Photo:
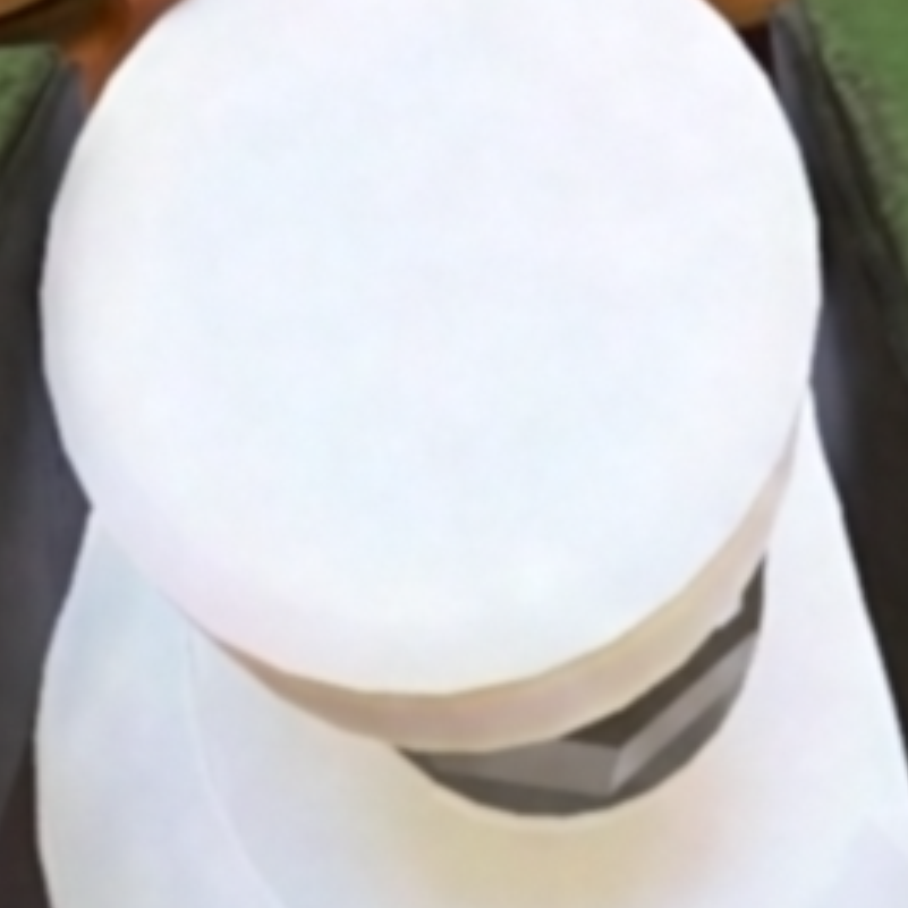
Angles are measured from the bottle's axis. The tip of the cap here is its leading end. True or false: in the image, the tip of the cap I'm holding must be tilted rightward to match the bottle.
False
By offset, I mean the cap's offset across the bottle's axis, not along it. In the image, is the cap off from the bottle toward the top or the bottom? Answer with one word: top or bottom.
bottom
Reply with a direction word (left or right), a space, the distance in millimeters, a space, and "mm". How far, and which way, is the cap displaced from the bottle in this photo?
left 5.3 mm
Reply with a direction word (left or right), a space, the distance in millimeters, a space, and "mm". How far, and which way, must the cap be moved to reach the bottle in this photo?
right 5.3 mm
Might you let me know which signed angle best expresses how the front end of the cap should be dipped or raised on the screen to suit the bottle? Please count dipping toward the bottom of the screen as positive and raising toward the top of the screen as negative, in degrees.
+2.5°
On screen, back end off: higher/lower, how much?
Lower, 2.5°
